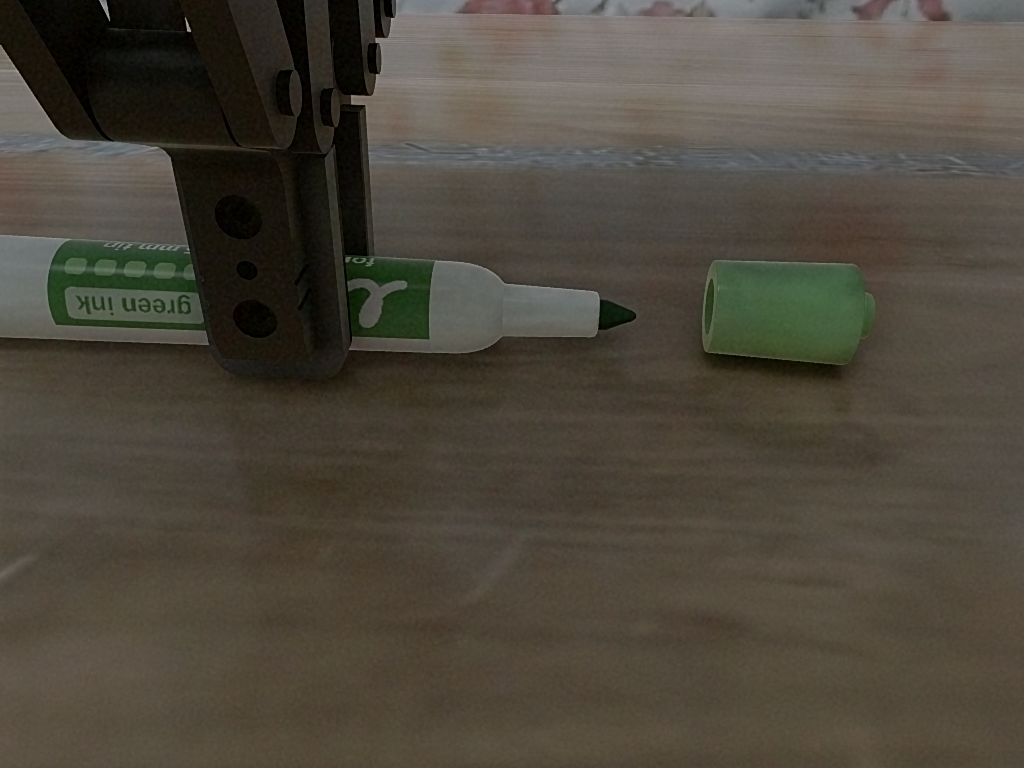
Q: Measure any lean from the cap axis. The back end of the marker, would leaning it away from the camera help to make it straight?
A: Yes
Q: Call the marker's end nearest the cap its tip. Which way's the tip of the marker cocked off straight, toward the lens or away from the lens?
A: Away
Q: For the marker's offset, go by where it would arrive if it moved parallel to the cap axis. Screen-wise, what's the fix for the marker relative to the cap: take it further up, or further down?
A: Take it further up on the screen.
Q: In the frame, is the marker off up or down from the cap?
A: down
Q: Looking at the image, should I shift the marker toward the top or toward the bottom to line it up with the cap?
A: Shift it toward the top of the image.
